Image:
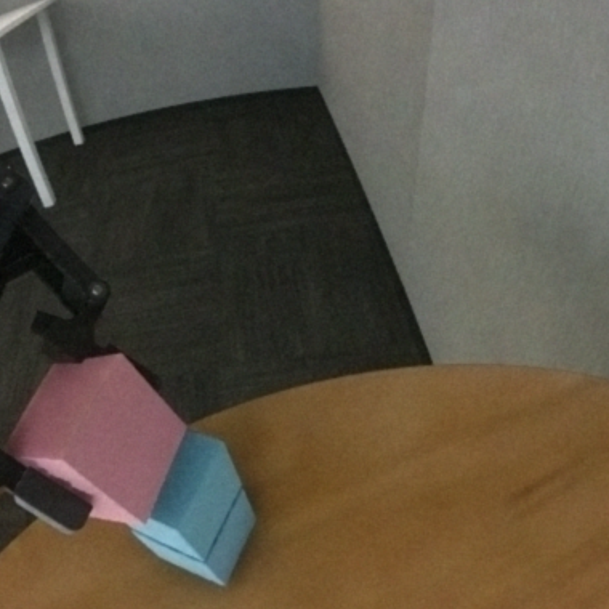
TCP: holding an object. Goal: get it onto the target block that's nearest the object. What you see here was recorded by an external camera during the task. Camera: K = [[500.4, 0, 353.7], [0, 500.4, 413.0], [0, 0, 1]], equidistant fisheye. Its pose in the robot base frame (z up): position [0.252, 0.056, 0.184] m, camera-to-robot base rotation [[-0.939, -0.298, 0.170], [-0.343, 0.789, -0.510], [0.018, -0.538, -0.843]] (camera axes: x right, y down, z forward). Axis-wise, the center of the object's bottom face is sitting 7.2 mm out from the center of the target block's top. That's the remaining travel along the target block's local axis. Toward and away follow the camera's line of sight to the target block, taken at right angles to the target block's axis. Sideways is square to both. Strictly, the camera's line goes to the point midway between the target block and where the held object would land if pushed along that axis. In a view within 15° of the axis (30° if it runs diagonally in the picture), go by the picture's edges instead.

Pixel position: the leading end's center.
(129, 471)

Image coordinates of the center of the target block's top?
(157, 466)

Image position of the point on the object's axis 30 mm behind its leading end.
(56, 405)

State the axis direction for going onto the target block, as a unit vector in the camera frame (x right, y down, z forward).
[-0.02, 0.54, 0.84]

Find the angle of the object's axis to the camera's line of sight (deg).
54°

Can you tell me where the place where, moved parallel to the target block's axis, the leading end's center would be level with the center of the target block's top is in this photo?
(138, 483)

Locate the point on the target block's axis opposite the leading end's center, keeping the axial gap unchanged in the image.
(148, 454)

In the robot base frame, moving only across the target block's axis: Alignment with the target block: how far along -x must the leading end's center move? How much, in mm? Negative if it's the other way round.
+2.7

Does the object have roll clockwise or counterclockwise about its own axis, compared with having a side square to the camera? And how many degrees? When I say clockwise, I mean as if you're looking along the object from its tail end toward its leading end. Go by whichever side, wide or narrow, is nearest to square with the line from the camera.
Counterclockwise, 24°

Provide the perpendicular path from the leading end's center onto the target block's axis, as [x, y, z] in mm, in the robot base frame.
[-2.7, -6.9, 0.0]

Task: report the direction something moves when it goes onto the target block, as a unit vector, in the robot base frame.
[0.00, 0.00, -1.00]

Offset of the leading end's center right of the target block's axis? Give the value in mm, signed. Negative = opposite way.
-7.4

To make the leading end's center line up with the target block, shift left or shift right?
Right

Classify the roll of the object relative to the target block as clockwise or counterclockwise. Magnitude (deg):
Counterclockwise, 9°

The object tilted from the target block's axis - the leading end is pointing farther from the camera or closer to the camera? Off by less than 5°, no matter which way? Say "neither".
Closer

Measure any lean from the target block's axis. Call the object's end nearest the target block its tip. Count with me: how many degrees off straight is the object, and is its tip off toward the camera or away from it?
18 degrees, toward the camera.

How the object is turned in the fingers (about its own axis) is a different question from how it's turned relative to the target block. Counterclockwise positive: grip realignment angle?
-8°

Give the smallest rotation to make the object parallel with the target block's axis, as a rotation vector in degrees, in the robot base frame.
[1, -20, 0]

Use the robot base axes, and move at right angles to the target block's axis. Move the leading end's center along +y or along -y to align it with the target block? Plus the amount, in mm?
-y, 6.9 mm

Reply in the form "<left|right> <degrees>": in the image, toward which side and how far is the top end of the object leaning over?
left 9

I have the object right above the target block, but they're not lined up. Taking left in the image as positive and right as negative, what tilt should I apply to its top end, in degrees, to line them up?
-9°
